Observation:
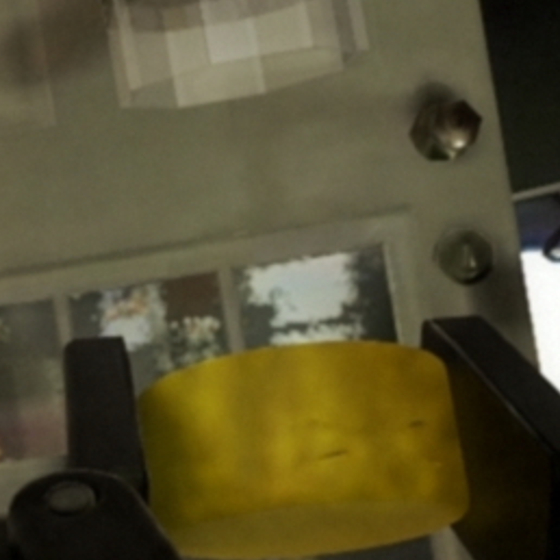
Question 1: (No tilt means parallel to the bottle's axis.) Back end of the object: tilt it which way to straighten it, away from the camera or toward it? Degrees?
Away from the camera, 19°
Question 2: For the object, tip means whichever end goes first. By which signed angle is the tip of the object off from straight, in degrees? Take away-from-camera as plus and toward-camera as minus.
+19°
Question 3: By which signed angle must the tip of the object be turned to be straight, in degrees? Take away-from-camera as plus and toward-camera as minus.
-19°
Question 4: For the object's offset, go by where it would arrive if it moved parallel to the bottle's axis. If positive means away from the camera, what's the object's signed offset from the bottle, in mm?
-2 mm
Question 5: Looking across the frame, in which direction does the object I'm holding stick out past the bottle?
To the left.
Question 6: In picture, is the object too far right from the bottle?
No
